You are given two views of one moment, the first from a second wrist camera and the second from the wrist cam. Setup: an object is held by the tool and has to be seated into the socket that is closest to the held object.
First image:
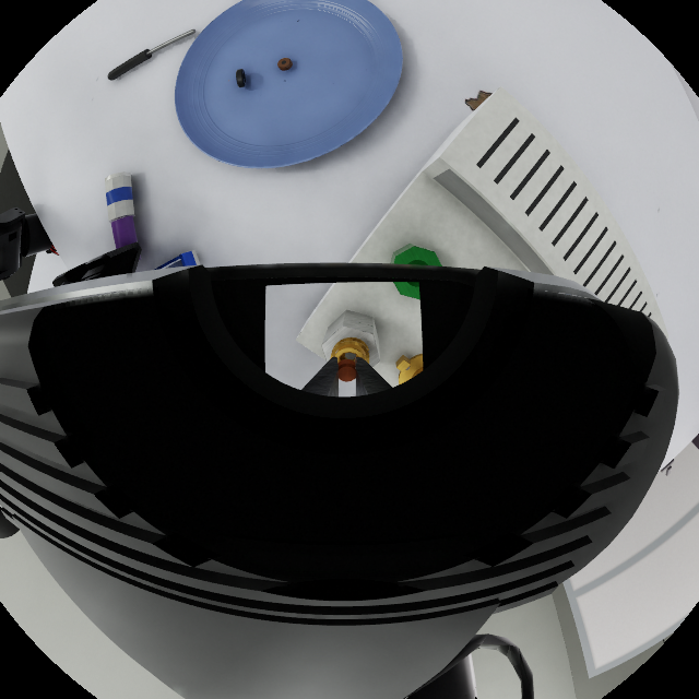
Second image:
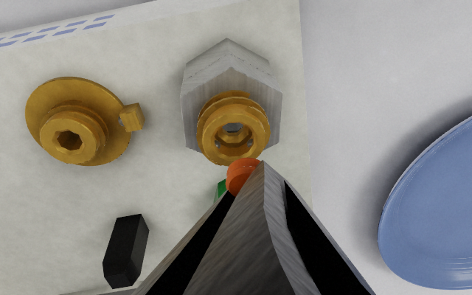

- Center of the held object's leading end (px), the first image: [346, 367]
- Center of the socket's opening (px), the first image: [349, 362]
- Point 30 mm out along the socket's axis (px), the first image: [345, 390]
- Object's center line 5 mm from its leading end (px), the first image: [346, 372]
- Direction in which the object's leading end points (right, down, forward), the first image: [-0.02, -0.50, 0.87]
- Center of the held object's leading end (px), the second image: [247, 171]
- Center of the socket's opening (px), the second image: [234, 141]
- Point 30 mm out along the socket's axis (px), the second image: [241, 210]
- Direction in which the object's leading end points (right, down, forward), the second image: [0.05, -0.56, 0.82]
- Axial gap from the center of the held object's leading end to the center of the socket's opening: 12 mm
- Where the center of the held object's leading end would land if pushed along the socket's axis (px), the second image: [244, 147]
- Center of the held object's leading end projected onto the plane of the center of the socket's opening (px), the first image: [348, 357]
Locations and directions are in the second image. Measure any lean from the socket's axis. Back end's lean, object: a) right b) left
b
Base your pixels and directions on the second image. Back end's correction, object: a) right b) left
a
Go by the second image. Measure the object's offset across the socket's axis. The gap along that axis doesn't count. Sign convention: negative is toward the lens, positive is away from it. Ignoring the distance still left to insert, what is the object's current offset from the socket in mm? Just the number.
3
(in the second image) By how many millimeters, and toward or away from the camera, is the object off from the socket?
3 mm away from the camera.
